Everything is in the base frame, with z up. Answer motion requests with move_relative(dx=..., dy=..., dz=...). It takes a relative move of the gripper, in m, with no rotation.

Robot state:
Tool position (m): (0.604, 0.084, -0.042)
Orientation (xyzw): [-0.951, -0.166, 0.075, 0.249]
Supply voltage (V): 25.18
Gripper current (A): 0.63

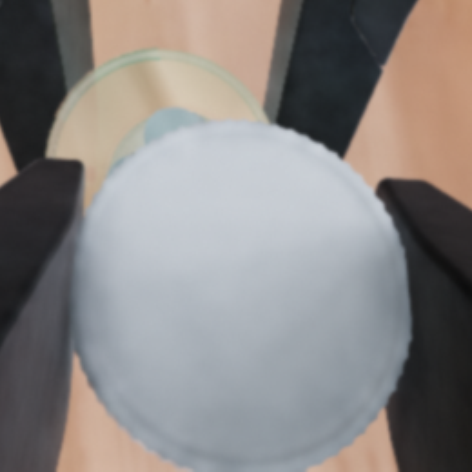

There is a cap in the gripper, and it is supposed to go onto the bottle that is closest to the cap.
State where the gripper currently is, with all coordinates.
(0.604, 0.084, -0.042)
